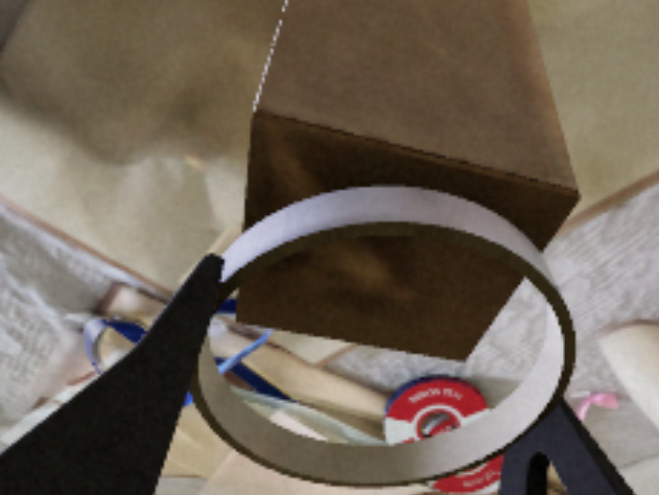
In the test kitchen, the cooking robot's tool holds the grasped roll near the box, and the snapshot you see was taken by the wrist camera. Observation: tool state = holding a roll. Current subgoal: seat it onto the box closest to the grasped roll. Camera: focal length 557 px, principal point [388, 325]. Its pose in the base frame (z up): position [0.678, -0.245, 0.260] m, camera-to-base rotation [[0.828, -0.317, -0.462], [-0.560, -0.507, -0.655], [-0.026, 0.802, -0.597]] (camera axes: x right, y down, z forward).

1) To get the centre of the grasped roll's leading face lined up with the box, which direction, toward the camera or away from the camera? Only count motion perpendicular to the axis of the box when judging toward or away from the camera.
Toward
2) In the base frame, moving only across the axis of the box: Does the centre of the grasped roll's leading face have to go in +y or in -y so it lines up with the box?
+y
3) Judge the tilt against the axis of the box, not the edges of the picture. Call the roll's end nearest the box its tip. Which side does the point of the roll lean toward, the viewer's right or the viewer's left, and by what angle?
The viewer's left, 5°
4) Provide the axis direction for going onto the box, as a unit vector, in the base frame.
[0.00, 0.00, -1.00]
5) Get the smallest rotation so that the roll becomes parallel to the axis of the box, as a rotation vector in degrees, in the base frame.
[6, -10, 0]
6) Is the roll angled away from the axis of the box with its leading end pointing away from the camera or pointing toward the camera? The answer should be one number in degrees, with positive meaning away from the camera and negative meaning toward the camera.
+11
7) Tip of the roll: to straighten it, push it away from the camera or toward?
Toward
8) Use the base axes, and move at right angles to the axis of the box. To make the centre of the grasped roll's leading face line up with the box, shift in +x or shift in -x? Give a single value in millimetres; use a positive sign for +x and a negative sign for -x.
+6.6
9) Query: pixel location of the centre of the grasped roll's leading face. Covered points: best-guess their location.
[381, 346]
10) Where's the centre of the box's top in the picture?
[383, 269]
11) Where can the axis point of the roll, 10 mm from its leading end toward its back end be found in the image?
[383, 380]
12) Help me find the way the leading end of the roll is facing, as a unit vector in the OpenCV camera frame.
[-0.06, -0.68, 0.73]
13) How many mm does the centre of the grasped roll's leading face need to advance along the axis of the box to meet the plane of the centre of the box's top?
13.2 mm
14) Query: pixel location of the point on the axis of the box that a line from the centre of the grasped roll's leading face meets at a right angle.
[381, 316]
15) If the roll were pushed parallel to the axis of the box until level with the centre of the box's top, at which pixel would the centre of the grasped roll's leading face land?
[382, 301]
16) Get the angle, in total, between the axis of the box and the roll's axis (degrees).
12 degrees
